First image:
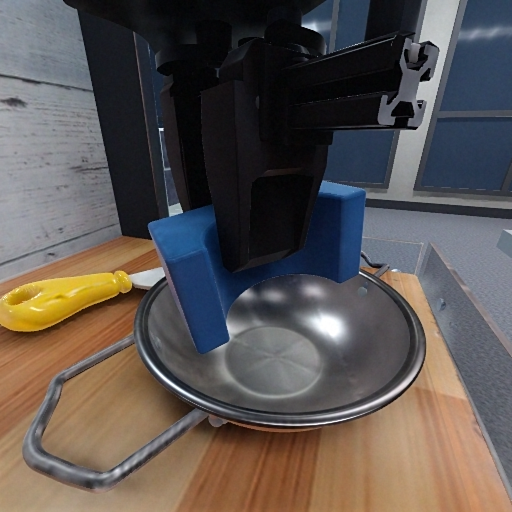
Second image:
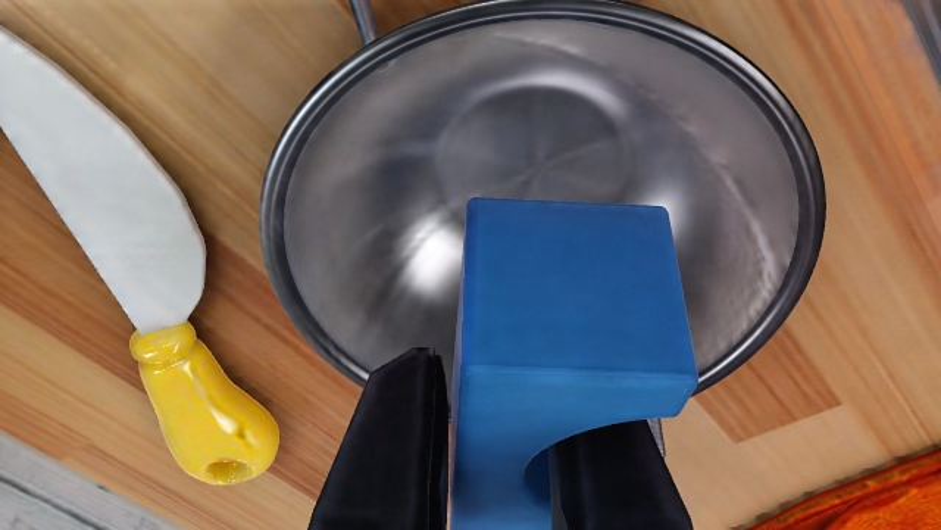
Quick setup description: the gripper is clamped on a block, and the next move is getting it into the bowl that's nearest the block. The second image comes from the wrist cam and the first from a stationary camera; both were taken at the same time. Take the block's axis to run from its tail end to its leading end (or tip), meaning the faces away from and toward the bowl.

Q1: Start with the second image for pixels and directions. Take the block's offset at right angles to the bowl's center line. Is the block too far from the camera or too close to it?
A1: Too far from the camera, by 5.6 mm.
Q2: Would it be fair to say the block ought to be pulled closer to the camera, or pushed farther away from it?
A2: pulled
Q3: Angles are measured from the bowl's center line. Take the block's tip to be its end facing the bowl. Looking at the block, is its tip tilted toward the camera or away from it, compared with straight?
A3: toward
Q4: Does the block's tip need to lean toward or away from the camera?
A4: It needs to lean away from the camera.
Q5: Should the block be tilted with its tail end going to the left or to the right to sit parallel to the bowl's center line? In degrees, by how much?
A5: 0°
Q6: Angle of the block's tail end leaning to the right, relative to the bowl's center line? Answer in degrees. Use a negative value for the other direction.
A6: 0
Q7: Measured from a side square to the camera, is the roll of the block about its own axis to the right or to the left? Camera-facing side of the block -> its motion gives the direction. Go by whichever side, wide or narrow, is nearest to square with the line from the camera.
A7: right
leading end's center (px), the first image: (266, 288)
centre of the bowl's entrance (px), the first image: (276, 296)
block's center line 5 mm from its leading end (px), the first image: (265, 276)
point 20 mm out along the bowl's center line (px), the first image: (279, 247)
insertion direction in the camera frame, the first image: [-0.01, 0.92, 0.40]
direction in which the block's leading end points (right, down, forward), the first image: [0.14, 0.86, 0.49]
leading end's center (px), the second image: (544, 312)
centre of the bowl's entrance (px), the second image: (537, 265)
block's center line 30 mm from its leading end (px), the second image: (551, 476)
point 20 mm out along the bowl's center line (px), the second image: (541, 350)
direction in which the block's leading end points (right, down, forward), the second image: [0.02, -0.79, 0.61]
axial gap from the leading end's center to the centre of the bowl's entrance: 6.1 mm
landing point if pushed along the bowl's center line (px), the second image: (543, 288)
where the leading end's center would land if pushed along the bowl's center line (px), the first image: (266, 302)
